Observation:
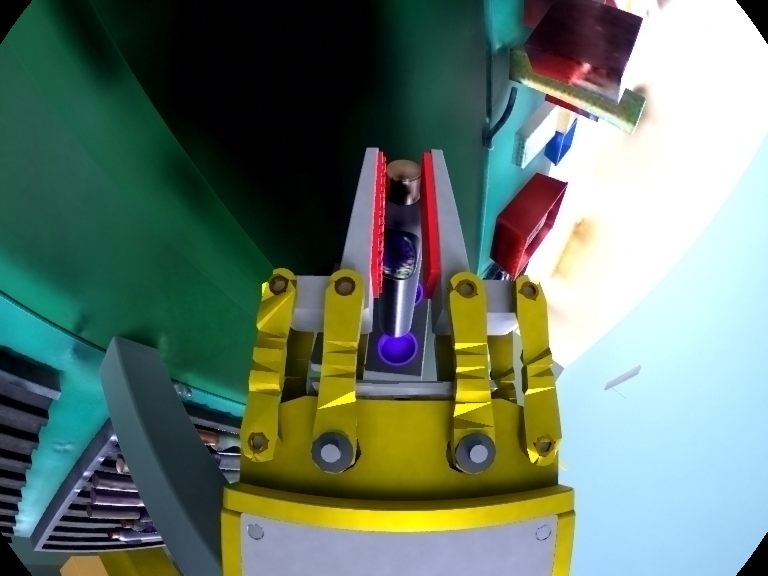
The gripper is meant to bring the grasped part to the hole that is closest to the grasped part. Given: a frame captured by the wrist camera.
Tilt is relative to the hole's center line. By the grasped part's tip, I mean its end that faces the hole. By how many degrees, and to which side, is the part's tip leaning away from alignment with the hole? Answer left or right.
6 degrees, left
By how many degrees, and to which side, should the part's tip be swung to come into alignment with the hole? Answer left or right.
6 degrees, right
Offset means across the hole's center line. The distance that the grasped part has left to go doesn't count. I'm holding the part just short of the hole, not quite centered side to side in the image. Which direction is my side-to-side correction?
Leftward.
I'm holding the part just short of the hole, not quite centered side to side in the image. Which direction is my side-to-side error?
Rightward.
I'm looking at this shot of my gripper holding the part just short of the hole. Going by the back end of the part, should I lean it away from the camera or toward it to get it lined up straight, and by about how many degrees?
Away from the camera, 2°
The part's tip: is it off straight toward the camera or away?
Away, by 2°.
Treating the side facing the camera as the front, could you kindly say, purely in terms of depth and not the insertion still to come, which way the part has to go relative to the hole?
Toward the front
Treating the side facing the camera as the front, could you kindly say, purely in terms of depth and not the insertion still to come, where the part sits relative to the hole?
Behind it
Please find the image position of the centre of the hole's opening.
(397, 346)
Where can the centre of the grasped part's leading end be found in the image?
(395, 323)
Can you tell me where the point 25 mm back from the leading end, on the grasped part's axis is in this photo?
(396, 309)
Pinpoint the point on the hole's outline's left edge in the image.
(380, 349)
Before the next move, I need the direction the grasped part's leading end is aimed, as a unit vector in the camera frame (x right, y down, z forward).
[0.00, 0.54, 0.84]
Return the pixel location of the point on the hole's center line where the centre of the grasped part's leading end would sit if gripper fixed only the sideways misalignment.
(394, 331)
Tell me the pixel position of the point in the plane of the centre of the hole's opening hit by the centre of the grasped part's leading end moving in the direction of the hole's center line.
(397, 339)
